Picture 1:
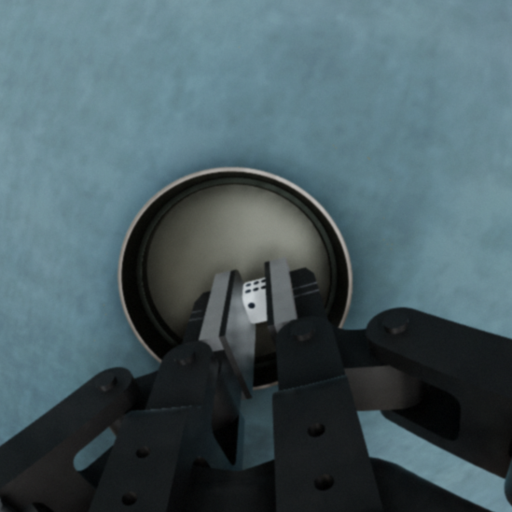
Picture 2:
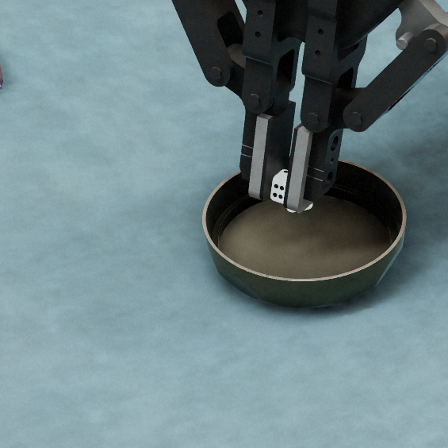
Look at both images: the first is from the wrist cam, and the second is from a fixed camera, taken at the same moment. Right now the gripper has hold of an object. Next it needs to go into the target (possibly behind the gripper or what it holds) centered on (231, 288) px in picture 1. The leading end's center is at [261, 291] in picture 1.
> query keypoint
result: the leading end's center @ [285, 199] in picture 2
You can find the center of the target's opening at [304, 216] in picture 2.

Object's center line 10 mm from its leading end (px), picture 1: [261, 307]
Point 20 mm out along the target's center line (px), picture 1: [225, 308]
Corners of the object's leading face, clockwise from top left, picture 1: [240, 282], [272, 273], [281, 300], [250, 307]
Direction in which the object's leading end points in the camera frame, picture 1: [0.02, -0.22, 0.98]
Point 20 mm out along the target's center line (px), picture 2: [303, 177]
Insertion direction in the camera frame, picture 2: [0.01, 0.77, 0.64]
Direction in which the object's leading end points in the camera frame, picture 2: [-0.14, 0.87, 0.48]
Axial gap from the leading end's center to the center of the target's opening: 3.6 mm
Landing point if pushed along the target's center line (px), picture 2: [285, 206]
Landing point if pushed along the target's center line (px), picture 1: [261, 288]
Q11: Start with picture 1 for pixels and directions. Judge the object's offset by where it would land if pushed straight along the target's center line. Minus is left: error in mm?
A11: 9.8 mm
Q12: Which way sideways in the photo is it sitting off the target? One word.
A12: right
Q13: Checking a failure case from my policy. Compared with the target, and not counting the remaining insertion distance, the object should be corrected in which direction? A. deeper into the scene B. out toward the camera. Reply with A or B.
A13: A
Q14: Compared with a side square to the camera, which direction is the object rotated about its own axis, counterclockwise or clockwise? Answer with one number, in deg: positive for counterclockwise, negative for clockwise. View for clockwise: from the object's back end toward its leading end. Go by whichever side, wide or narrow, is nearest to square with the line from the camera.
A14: 17.7
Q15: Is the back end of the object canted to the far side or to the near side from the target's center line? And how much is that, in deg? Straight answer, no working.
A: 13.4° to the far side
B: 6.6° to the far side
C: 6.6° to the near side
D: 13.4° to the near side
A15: A
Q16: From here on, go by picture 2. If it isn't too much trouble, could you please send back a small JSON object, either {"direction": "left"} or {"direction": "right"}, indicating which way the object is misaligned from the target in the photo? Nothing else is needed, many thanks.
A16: {"direction": "left"}
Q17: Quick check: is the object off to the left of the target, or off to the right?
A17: It's off to the left.
